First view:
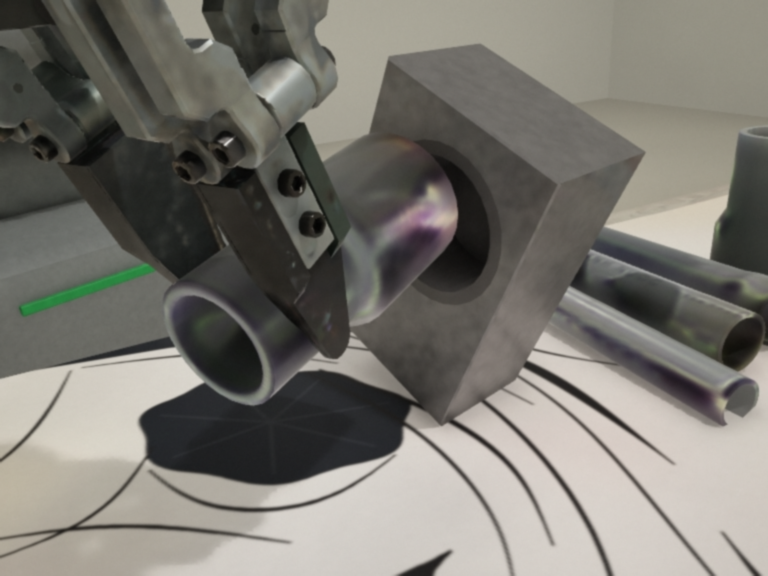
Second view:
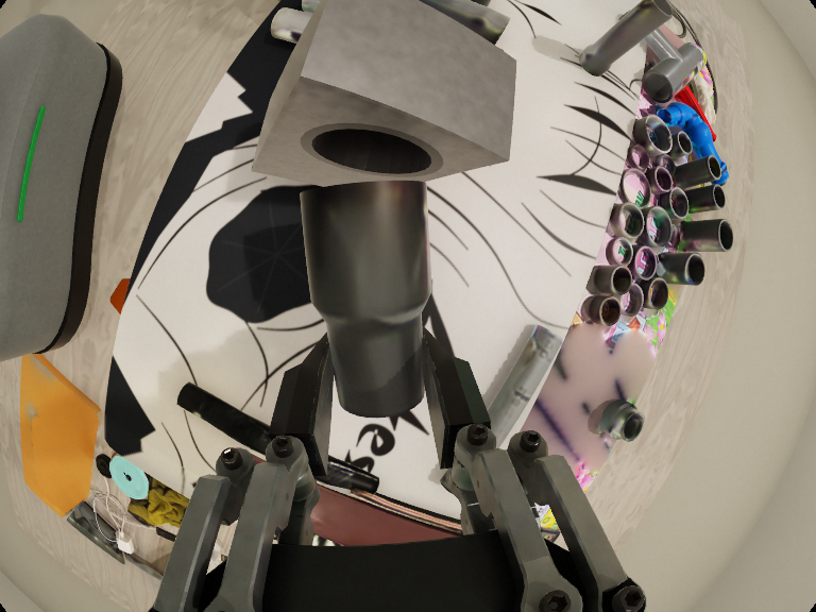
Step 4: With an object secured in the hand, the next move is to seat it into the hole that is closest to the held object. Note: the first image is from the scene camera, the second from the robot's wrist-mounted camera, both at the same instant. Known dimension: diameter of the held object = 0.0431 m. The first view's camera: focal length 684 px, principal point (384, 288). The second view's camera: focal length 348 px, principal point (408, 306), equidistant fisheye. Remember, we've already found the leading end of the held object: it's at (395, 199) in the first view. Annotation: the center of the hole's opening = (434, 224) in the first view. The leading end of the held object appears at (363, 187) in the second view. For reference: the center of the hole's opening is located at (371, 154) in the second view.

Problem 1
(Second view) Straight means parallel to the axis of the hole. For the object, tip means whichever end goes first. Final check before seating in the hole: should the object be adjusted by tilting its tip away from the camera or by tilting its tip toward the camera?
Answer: It should be adjusted by tilting its tip 9.5° away from the camera.

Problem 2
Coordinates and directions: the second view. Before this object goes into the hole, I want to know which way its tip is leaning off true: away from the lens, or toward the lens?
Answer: Toward the lens

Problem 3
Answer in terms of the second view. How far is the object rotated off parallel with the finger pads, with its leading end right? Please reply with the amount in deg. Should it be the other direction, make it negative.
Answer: -2.5

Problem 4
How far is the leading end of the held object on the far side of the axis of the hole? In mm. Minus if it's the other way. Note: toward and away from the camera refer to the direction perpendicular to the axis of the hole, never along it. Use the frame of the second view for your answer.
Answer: -12.5

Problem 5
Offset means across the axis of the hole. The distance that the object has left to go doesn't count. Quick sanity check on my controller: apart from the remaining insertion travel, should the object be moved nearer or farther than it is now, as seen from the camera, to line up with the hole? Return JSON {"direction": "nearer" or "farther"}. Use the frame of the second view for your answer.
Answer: {"direction": "farther"}

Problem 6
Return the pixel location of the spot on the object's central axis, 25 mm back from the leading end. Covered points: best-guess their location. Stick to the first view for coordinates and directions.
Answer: (348, 237)

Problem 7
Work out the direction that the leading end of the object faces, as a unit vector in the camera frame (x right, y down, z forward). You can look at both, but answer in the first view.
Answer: [0.53, -0.51, 0.67]

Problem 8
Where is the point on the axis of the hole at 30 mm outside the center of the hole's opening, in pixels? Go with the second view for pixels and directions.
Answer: (357, 229)

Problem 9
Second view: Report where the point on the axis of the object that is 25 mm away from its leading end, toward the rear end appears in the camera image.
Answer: (368, 259)

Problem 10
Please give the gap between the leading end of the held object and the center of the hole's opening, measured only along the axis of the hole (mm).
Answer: 17.1 mm

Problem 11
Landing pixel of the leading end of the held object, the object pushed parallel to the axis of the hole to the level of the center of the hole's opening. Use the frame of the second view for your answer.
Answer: (371, 142)

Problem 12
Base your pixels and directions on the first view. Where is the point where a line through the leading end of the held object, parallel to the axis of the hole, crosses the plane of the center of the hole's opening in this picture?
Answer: (433, 187)

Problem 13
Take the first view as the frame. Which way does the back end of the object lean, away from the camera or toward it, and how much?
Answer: Toward the camera, 8.8 degrees.
